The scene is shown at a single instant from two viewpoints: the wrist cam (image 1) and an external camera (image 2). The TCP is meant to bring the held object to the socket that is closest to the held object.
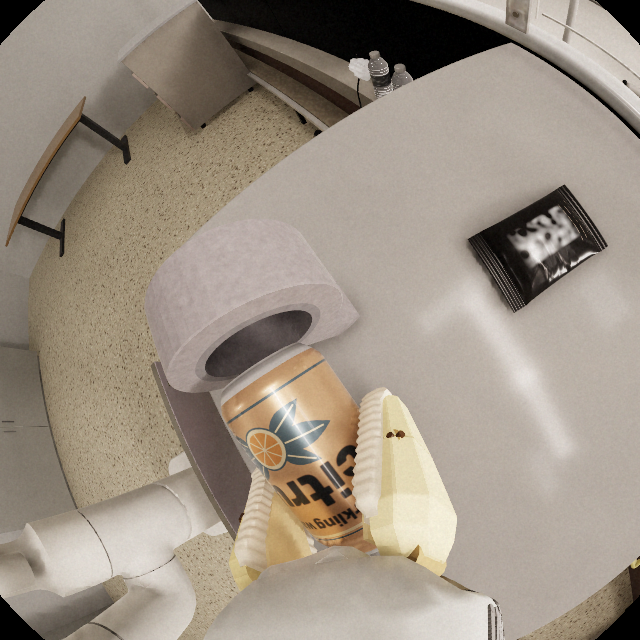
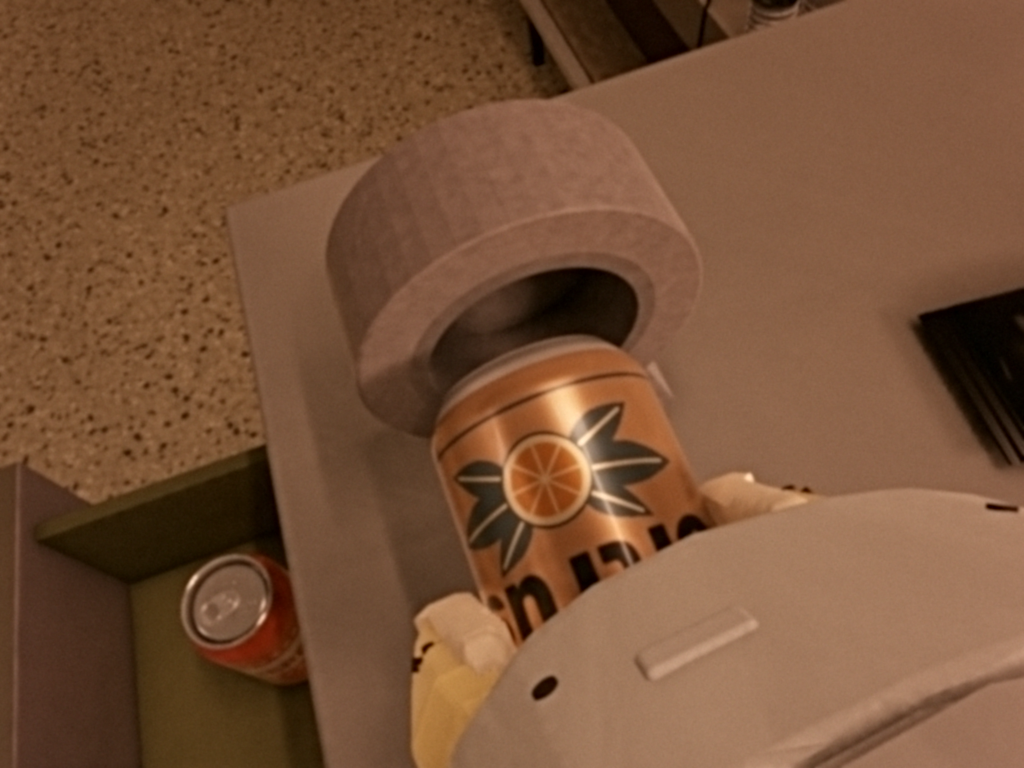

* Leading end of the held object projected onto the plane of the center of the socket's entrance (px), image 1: (253, 353)
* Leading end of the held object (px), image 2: (525, 381)
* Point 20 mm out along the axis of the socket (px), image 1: (277, 378)
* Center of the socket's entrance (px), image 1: (260, 346)
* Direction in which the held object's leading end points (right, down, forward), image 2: [-0.35, -0.87, 0.34]
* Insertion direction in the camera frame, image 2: [-0.32, -0.80, 0.50]
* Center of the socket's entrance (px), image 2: (535, 344)
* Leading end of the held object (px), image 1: (260, 368)
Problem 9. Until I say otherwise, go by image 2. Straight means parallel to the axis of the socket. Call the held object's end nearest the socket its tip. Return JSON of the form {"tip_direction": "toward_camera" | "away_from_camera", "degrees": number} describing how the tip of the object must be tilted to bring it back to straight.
{"tip_direction": "away_from_camera", "degrees": 10.3}
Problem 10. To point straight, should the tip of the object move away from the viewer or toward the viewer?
away
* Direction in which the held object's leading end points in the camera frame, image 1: [-0.57, -0.81, 0.14]
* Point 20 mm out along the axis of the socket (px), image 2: (559, 399)
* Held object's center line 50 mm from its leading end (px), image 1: (311, 442)
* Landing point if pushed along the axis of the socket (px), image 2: (514, 356)
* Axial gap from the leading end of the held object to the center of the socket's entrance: 9 mm
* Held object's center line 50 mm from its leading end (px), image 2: (590, 542)
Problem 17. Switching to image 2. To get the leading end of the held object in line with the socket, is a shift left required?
No
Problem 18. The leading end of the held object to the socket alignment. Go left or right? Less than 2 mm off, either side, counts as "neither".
Right
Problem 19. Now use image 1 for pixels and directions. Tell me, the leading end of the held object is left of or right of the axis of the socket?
Left
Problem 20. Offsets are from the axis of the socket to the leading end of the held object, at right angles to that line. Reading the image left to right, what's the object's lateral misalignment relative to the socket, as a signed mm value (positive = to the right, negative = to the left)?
-5 mm
